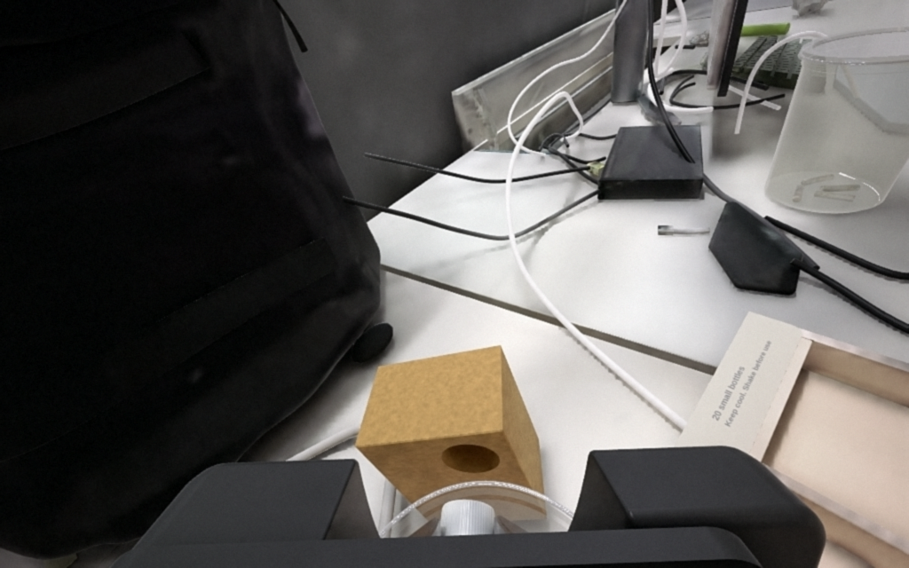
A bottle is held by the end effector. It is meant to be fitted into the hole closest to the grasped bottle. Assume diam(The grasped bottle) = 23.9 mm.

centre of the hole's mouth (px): (470, 459)
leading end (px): (468, 509)
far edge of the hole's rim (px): (469, 472)
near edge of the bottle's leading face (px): (468, 498)
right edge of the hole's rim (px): (499, 461)
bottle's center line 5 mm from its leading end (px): (467, 523)
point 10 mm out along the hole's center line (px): (469, 482)
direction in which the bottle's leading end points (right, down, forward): [0.07, -0.63, 0.77]
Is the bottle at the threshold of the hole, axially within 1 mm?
no
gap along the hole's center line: 20.9 mm
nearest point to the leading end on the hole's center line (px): (468, 511)
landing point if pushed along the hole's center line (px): (470, 457)
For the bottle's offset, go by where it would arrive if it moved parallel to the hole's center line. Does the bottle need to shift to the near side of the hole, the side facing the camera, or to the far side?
far
